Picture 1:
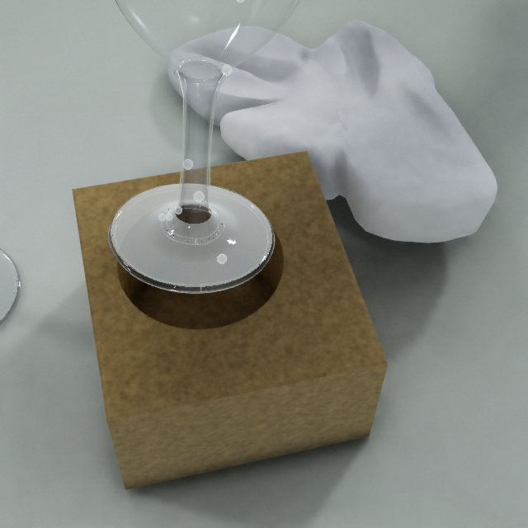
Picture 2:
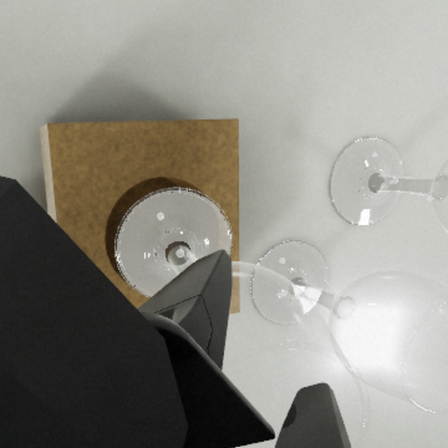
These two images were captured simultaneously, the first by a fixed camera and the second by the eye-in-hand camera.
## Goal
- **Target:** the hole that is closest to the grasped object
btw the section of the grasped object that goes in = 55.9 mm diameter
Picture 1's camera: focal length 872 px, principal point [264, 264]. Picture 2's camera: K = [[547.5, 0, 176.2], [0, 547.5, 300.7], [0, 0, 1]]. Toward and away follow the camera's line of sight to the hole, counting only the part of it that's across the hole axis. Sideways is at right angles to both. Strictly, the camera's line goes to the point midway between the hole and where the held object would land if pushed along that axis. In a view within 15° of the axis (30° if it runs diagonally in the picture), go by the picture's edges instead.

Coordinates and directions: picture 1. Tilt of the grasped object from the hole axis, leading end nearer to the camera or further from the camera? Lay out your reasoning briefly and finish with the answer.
If it were straight, the grasped object would be seen about 39° from end-on
It's seen about 50° from end-on
Its rear end leans 50 - 39 = 11° further from the camera, so its leading end points nearer to the camera
=> nearer
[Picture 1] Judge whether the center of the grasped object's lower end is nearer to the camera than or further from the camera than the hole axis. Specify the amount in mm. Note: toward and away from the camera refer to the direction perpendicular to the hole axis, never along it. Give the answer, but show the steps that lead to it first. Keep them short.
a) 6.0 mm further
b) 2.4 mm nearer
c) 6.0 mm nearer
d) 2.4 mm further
Picture 1: leading end at [192, 238], hole at [200, 259]
Picture 2: leading end at [173, 245], hole at [164, 237]
Let g be the gap along the axis, d the offset away from picture 1's camera, and s the offset to the right in picture 1
s ≈ -2.5 mm
In picture 1 it looks 7.3 mm out along the axis: 0.61 g + 0.79 d + 0.01 s = 7.3
In picture 2 it looks 1.2 mm across the axis (down is positive): 0.92 d + 0.39 s = 1.2
Solving: g = 8.9 mm, d = 2.4 mm
=> d
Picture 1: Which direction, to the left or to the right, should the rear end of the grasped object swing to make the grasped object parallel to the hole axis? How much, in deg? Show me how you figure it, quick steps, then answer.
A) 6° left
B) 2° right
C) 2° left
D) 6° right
Leading end at [192, 238]
50 mm back along its center line: [199, 110]
If it were straight, that would be at [183, 130]
The difference has a component of 17.4 px to the right
At about 3.39 px/mm, that's 17.4 / 3.39 = 5.1 mm
Its rear end leans asin(5.1 / 50) = 6° that way, so its leading end points to the left
=> A
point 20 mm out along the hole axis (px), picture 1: [198, 222]
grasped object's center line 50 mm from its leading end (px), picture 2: [195, 288]
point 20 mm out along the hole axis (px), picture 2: [176, 243]
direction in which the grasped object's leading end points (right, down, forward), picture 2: [-0.17, -0.42, 0.89]
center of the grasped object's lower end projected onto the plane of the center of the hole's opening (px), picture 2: [168, 242]
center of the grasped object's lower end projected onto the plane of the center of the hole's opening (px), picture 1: [193, 254]
